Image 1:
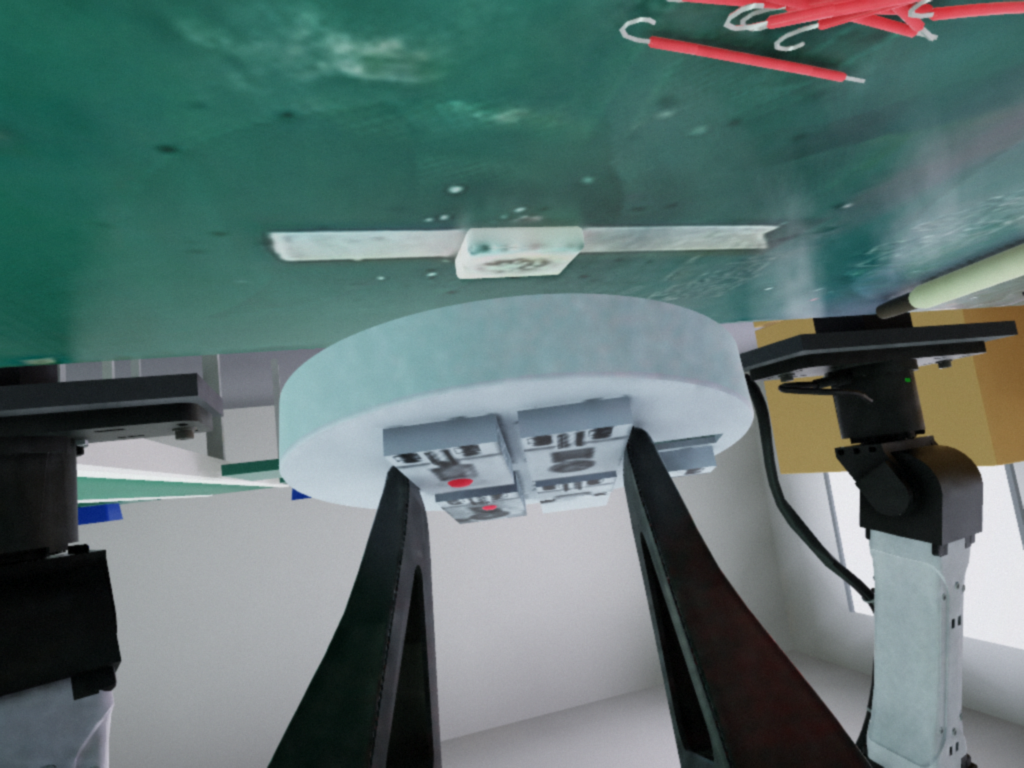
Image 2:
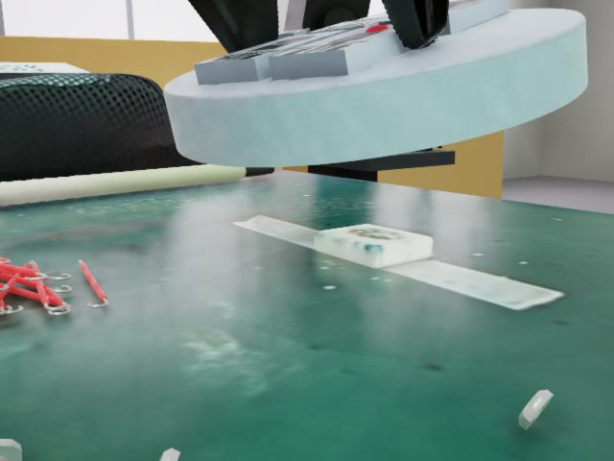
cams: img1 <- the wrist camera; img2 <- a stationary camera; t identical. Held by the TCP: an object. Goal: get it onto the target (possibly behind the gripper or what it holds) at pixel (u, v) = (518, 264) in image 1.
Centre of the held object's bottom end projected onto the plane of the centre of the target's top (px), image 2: (370, 239)
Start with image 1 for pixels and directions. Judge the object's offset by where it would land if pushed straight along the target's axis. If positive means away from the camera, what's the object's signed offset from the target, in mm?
-7.8 mm
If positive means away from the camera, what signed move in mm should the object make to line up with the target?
+7.8 mm
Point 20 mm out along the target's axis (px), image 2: (371, 165)
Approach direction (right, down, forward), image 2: [0.02, 0.98, 0.19]
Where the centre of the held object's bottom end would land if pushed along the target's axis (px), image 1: (498, 257)
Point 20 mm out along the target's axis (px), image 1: (528, 338)
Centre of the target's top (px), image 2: (371, 233)
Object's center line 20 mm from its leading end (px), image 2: (359, 26)
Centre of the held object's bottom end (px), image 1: (516, 404)
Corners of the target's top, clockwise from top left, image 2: (310, 230), (369, 222), (437, 236), (374, 247)
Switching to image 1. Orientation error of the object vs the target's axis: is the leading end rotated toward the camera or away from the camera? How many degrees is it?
Away, 14 degrees
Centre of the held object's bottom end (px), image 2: (370, 103)
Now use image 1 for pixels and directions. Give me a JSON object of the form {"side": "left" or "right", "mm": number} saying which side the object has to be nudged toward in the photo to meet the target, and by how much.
{"side": "right", "mm": 5.0}
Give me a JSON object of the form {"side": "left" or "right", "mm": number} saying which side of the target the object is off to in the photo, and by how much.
{"side": "left", "mm": 5.0}
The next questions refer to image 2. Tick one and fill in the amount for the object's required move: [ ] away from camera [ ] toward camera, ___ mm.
Away from camera, 9.3 mm
